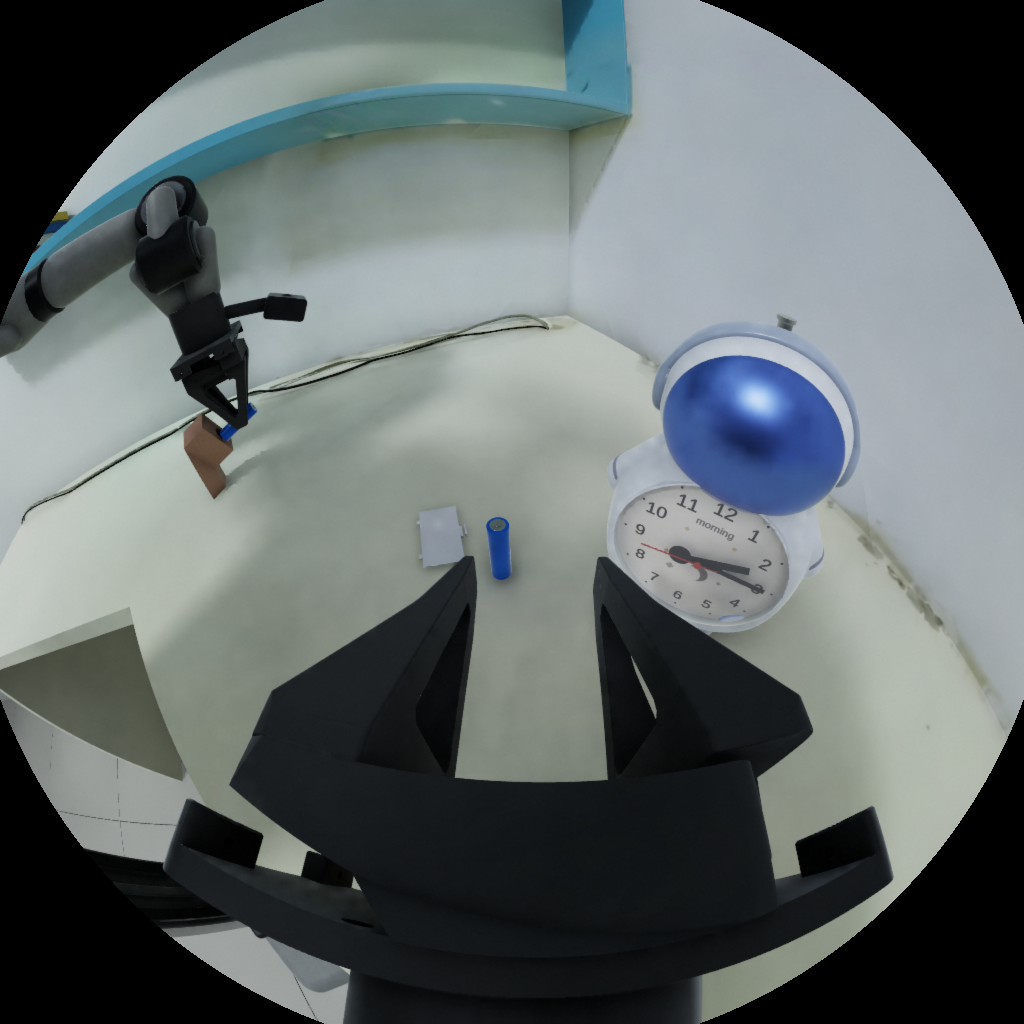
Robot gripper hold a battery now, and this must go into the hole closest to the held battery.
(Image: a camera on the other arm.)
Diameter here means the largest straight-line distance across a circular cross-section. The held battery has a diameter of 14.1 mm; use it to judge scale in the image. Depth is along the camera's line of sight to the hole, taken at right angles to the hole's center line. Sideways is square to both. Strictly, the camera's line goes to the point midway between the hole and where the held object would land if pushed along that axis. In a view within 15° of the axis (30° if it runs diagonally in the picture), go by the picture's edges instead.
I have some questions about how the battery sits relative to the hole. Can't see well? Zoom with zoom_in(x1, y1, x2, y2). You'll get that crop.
zoom_in(180, 380, 280, 480)
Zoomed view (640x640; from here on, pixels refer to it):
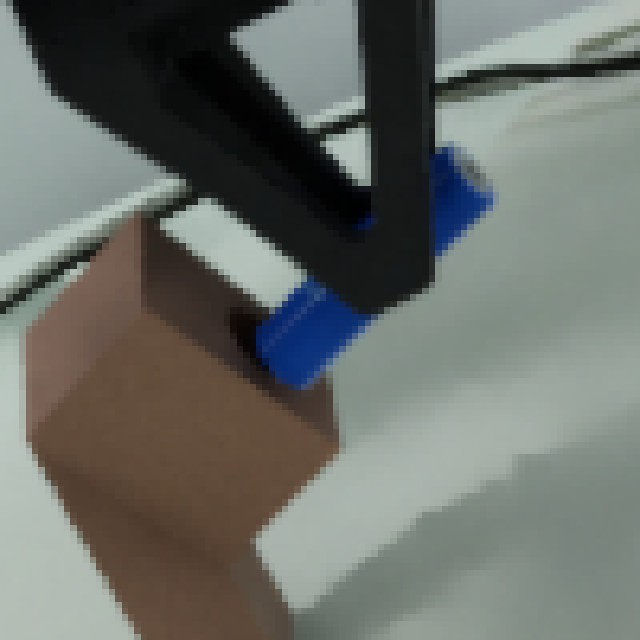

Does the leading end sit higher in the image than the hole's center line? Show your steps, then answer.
Leading end at (279, 361), hole at (256, 341)
Gap along the axis ≈ 1.6 mm
Pushed straight in, it lands at (273, 367)
Its miss has a component of 30.3 px down in the image
Scale that way ≈ 5.45 px/mm
Offset = 30.3 / 5.45 = 5.6 mm
Answer: No

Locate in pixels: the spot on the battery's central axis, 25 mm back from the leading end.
(374, 266)

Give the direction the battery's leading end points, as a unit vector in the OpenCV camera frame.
[-0.79, 0.60, -0.09]

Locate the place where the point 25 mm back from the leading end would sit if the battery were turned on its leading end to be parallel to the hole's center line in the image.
(374, 267)
